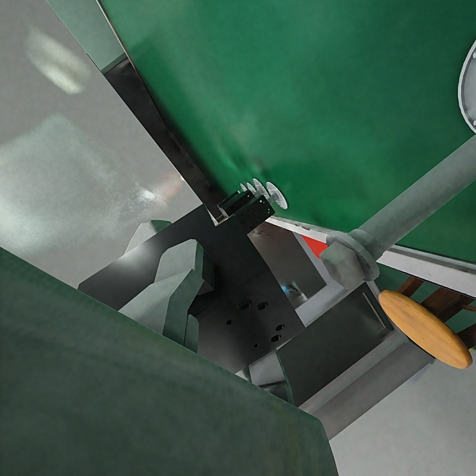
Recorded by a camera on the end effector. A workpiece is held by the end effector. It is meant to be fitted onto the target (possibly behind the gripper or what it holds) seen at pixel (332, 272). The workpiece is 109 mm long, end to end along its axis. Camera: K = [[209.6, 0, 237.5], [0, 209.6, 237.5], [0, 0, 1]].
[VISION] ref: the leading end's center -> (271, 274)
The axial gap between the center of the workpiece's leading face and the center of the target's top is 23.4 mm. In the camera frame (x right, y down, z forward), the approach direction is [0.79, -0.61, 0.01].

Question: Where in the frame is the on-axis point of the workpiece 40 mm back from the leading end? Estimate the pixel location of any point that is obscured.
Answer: (209, 313)
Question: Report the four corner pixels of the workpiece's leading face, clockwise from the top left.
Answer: (233, 215), (268, 267), (307, 330), (272, 278)
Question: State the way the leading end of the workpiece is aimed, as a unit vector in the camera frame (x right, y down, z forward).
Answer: [0.84, -0.54, -0.02]
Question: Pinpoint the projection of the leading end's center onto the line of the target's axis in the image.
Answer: (294, 302)
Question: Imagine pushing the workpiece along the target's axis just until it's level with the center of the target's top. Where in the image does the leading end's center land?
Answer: (305, 247)
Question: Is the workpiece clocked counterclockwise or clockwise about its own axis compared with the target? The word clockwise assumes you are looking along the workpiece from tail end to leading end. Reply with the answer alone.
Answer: Clockwise
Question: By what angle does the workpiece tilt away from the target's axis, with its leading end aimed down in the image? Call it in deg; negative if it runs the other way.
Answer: 5
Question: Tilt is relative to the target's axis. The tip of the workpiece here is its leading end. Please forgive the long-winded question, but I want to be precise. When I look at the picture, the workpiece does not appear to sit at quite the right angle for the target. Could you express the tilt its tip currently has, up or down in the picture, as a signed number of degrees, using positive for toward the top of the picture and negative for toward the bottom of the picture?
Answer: -5°
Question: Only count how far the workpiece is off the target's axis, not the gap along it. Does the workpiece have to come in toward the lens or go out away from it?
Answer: in
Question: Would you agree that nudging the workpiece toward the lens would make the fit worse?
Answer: No
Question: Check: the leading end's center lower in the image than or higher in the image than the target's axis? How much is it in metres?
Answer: Higher, 0.017 m
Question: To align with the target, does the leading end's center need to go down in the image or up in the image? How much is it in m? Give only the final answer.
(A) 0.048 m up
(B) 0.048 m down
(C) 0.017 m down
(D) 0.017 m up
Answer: C
